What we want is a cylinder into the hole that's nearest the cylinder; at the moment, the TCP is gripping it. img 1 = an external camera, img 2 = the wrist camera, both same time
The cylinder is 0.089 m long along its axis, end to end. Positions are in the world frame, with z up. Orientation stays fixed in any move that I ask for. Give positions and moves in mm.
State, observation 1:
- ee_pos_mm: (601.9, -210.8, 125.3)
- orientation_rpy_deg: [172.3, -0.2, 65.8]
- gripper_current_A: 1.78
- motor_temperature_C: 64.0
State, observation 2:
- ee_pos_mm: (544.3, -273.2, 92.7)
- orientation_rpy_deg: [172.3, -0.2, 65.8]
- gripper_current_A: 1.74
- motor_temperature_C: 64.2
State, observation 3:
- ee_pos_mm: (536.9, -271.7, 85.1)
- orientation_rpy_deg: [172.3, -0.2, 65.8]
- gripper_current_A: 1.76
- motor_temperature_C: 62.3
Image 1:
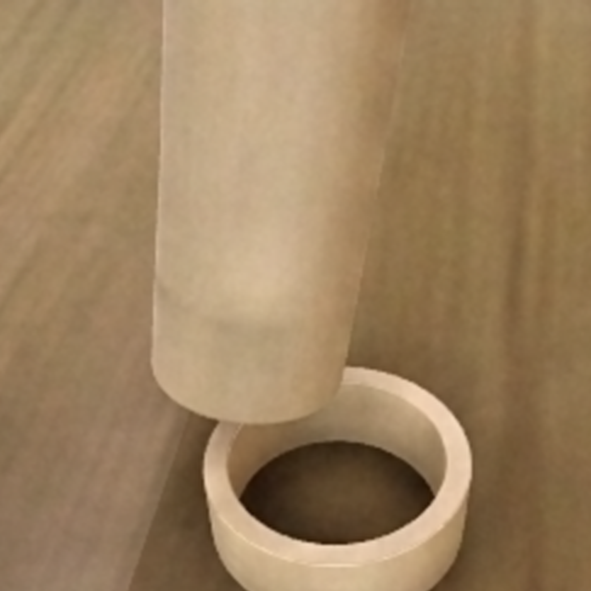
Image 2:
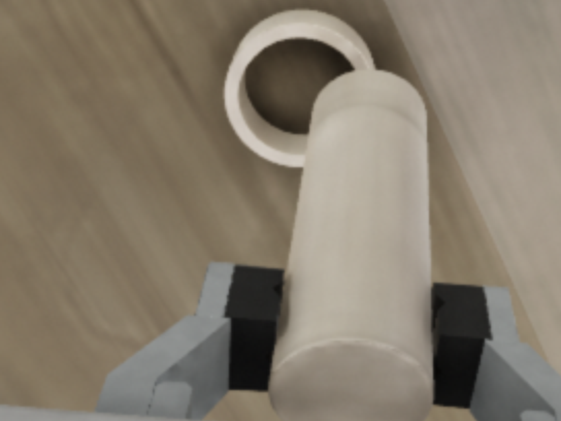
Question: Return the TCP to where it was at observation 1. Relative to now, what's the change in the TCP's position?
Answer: (65.0, 60.9, 40.2)
